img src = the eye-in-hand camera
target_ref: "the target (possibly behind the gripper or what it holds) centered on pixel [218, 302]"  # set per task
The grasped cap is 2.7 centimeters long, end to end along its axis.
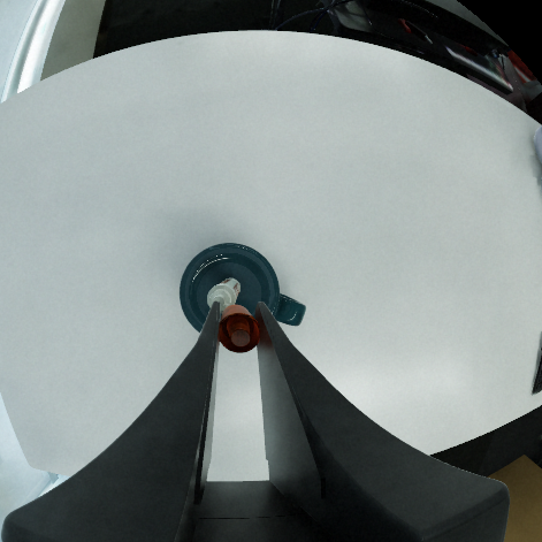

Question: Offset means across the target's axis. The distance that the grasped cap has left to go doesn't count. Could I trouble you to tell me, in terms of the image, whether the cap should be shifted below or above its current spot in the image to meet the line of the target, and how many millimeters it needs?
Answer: Above, 6.6 mm
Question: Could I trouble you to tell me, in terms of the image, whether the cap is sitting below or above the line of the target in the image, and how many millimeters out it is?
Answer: Below, 6.6 mm
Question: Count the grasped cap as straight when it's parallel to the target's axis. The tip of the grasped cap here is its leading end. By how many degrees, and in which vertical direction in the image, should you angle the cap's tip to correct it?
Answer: 9° down
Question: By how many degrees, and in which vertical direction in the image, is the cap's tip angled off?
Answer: 9° up
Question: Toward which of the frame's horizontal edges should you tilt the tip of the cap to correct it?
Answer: Toward the bottom edge
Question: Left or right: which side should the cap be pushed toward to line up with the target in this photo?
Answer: left
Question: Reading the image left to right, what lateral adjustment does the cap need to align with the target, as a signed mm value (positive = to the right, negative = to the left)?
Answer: -9.4 mm
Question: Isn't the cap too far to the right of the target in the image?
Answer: Yes
